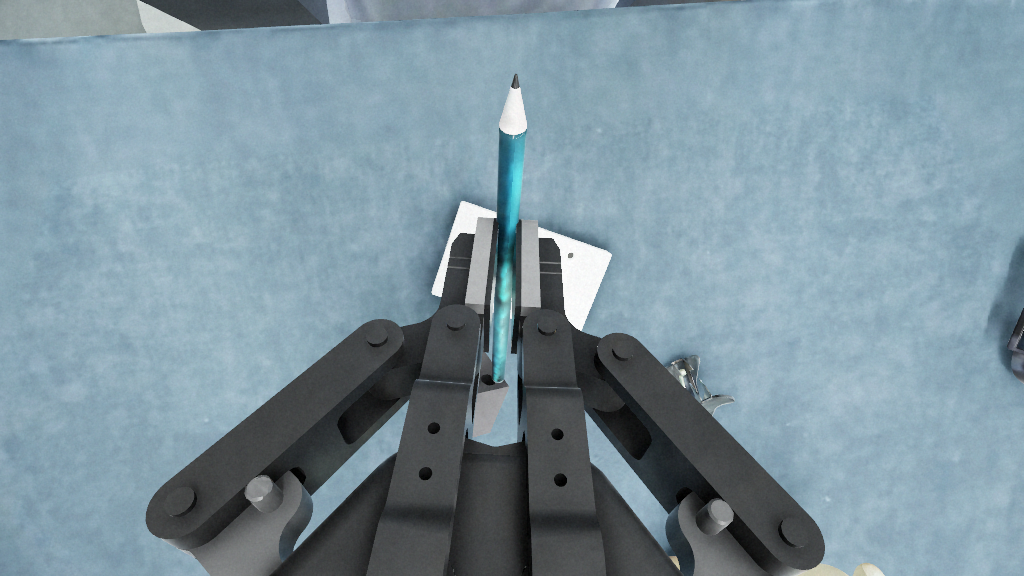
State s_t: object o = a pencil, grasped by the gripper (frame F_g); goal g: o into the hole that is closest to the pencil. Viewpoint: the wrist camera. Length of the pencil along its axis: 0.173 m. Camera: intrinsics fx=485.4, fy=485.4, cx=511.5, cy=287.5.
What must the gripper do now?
Swing the pencil's rear end 7° to the right and 27° further from the camera, pivoting on its leading end. Shift the pencil 4.3 mm to the left and 1.7 mm nearer to the camera. Then push it straight in.
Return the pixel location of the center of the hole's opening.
(488,379)
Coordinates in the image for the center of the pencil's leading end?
(498,377)
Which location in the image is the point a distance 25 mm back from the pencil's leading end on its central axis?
(499,357)
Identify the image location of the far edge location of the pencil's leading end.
(499,372)
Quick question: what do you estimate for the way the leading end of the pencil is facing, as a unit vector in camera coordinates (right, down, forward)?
[-0.05, 0.54, 0.84]
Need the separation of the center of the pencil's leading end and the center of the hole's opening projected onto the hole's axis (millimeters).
2.3
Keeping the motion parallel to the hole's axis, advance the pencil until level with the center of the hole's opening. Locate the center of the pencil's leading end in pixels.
(496,380)
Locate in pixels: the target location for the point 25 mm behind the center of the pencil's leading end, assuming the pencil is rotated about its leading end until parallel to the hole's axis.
(512,341)
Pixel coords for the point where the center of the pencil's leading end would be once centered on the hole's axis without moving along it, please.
(489,376)
